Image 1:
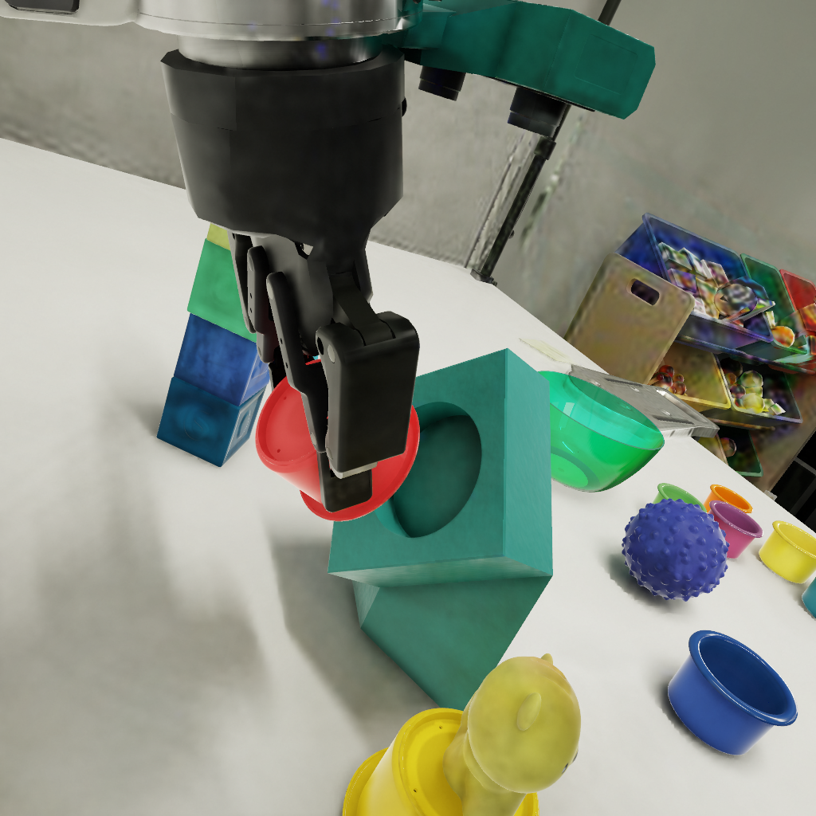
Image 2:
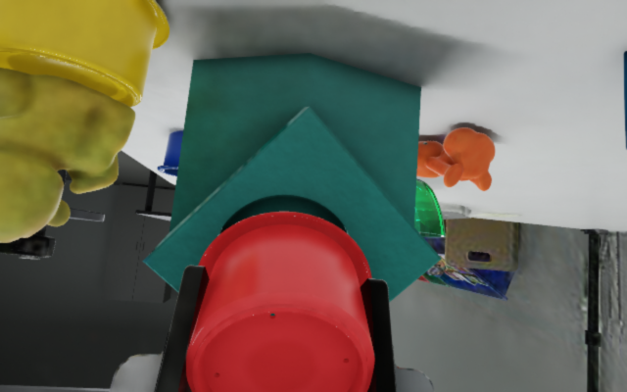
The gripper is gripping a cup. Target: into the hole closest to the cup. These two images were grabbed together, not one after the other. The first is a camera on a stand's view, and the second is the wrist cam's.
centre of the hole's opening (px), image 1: (422, 467)
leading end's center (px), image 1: (359, 453)
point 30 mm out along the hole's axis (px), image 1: (384, 448)
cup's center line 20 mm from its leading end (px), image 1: (333, 434)
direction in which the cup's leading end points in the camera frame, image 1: [0.53, 0.48, 0.70]
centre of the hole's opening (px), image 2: (284, 264)
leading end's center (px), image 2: (284, 288)
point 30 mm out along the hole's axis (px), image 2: (284, 291)
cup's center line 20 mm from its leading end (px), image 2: (283, 322)
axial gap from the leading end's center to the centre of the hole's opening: 4.18 cm
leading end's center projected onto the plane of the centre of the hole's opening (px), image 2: (284, 250)
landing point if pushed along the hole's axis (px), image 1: (413, 478)
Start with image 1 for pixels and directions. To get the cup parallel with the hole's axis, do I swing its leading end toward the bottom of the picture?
no
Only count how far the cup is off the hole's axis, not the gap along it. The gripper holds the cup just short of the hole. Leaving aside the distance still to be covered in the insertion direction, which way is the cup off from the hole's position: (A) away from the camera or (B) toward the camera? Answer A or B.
A
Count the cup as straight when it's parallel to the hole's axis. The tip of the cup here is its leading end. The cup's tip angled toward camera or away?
away
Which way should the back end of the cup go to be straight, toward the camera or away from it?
Away from the camera, by 3°.
